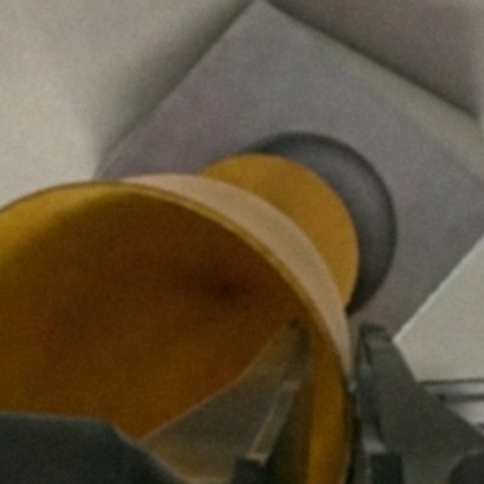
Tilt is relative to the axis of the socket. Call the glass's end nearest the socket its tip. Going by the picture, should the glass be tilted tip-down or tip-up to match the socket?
tip-down

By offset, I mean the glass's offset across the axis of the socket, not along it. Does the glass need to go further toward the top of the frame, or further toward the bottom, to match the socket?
Further toward the top

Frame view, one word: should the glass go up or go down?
up

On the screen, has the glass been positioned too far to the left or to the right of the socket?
It has been positioned too far to the left.

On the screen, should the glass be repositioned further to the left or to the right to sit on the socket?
It should be repositioned further to the right.

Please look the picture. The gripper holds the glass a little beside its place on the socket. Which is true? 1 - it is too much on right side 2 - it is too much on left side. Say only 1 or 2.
2

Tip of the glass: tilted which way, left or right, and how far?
3.7° to the left

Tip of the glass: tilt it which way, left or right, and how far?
3.7° to the right

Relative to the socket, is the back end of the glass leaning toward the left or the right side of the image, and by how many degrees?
Toward the right side, 3.7 degrees
